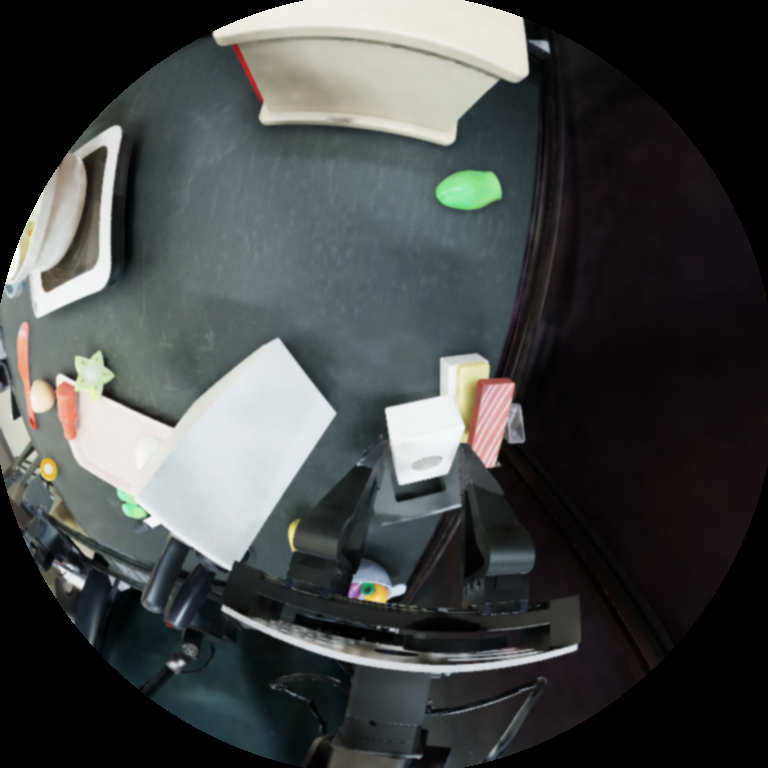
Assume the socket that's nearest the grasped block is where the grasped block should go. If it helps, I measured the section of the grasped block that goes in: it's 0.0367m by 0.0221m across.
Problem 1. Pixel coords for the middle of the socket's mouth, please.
[418, 481]
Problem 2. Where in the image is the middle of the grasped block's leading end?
[420, 466]
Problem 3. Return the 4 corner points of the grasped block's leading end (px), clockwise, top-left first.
[392, 458], [440, 447], [448, 474], [398, 486]
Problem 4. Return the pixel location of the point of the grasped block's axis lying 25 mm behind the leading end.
[421, 453]
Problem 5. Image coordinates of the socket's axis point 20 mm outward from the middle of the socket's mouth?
[420, 475]
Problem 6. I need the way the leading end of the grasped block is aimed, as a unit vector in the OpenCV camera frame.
[0.08, 0.61, 0.79]
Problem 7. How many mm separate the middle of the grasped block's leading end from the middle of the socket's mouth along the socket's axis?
Unclear when looking along the axis: roughly 0 to 12 mm. A look from the side would settle it.
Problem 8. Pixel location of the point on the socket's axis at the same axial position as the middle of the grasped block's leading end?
[419, 479]
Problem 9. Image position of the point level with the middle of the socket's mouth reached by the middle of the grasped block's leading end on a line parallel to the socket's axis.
[419, 468]
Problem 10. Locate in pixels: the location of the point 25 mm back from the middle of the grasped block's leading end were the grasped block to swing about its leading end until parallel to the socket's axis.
[424, 455]
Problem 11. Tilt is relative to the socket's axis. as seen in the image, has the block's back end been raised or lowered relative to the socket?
it's been raised.
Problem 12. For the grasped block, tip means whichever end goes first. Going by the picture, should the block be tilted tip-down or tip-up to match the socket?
tip-up
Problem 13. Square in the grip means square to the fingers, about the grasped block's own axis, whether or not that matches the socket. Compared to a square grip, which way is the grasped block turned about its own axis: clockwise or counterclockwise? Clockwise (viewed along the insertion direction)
Counterclockwise
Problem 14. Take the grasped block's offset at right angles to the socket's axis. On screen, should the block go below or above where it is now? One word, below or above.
below
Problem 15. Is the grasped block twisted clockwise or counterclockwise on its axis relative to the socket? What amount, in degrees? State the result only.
1° clockwise
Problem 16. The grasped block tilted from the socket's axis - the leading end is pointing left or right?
Right
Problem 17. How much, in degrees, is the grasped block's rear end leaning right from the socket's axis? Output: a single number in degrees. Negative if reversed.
-3
